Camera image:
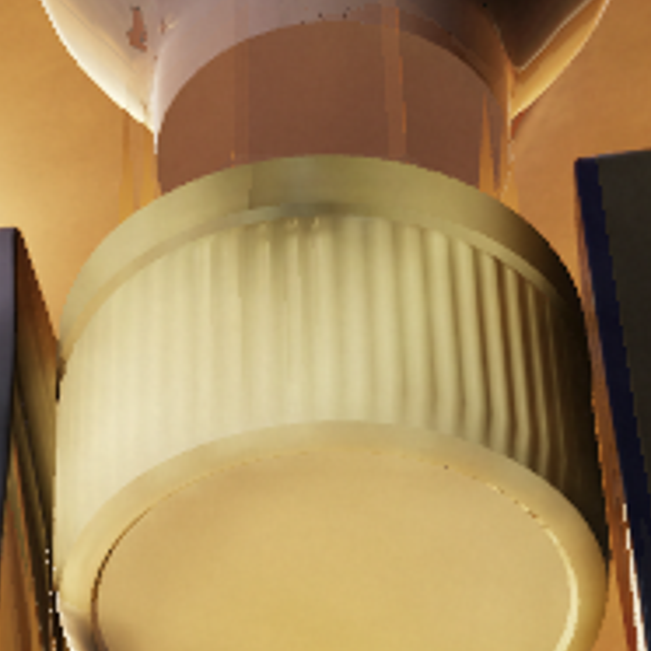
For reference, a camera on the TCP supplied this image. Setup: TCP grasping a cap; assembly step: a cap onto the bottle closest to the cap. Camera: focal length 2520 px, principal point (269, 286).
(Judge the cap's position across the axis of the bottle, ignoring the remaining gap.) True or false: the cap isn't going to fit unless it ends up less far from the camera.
False

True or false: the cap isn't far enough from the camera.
True
